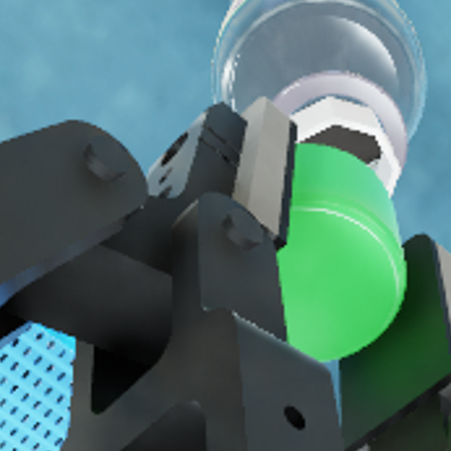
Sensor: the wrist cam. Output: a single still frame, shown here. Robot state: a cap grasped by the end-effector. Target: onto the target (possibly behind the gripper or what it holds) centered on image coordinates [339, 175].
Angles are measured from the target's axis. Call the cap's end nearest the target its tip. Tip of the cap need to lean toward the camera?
No
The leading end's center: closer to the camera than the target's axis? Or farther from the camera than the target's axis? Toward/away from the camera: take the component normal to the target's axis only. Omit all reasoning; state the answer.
closer
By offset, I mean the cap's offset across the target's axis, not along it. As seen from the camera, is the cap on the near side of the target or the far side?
near
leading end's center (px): x=304, y=226
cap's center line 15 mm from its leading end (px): x=306, y=274
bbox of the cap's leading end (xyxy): [214, 144, 394, 302]
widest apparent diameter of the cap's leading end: 181 px
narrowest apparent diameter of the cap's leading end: 157 px
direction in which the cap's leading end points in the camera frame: [-0.08, -0.51, 0.86]
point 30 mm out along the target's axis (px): x=351, y=233
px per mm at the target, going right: 4.9
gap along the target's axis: 35 mm
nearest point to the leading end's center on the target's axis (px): x=353, y=244
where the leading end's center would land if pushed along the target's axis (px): x=298, y=160
